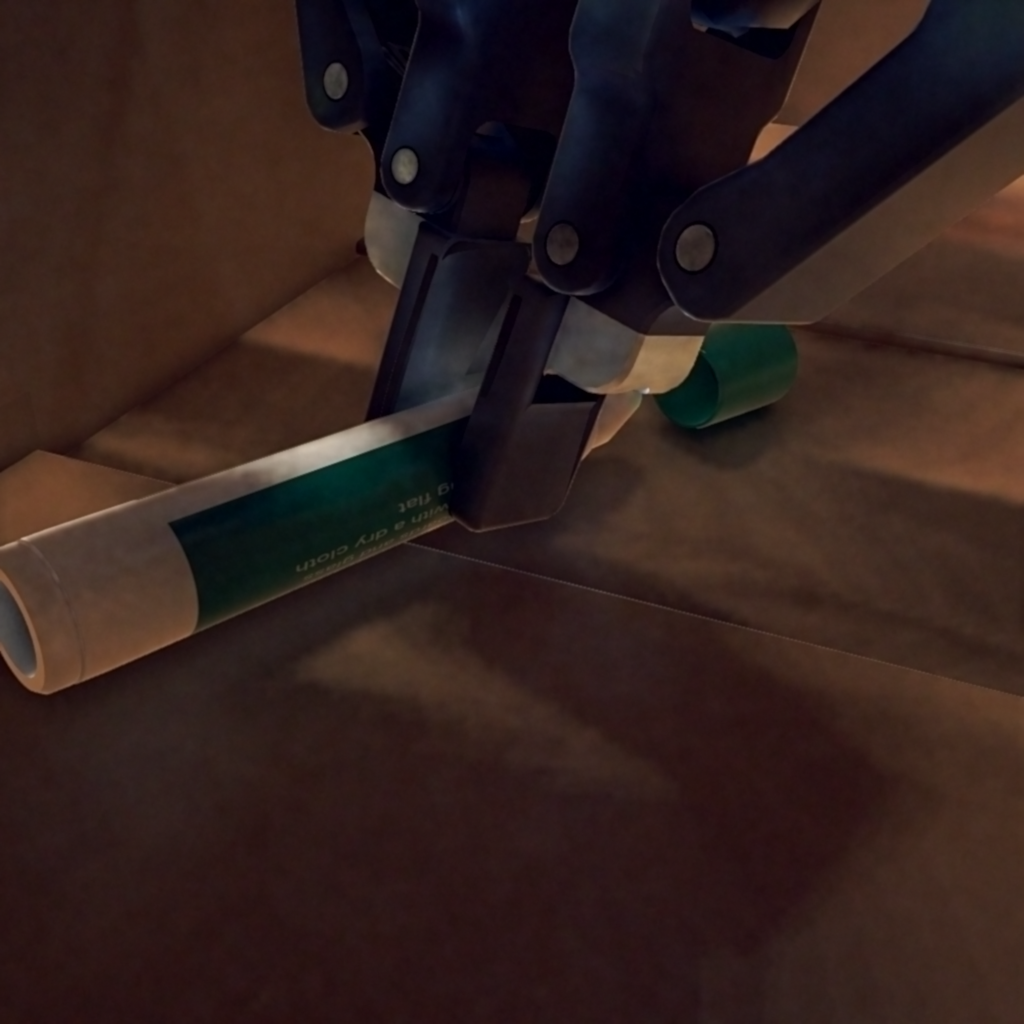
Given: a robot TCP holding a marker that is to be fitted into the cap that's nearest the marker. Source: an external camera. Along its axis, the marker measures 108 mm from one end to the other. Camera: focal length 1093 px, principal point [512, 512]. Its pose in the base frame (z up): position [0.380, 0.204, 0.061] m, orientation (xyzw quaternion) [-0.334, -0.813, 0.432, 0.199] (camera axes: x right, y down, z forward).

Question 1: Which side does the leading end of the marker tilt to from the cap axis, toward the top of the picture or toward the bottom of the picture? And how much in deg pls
Down, 1 degree
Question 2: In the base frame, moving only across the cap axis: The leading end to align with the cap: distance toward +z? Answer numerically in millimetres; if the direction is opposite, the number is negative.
-1
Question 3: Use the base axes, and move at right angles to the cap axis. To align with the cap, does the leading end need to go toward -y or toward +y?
+y
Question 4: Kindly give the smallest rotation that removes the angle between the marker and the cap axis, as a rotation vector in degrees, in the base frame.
[0, 1, 0]
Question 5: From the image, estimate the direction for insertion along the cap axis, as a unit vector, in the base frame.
[-1.00, 0.00, -0.05]
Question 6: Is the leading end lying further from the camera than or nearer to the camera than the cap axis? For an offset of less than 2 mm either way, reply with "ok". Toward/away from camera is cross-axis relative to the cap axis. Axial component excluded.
Further
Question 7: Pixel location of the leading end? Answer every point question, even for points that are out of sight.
[624, 390]
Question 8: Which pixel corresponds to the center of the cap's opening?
[684, 386]
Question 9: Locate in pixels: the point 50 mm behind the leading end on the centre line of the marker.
[407, 473]
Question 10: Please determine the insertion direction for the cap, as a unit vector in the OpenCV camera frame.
[0.69, -0.33, 0.64]
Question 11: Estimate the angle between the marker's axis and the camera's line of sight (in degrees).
42 degrees
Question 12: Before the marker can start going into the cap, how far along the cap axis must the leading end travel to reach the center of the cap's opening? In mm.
11 mm
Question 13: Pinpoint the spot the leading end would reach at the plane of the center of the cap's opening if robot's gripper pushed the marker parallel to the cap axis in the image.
[663, 374]
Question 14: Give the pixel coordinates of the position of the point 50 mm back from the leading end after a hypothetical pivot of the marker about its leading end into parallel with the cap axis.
[408, 478]
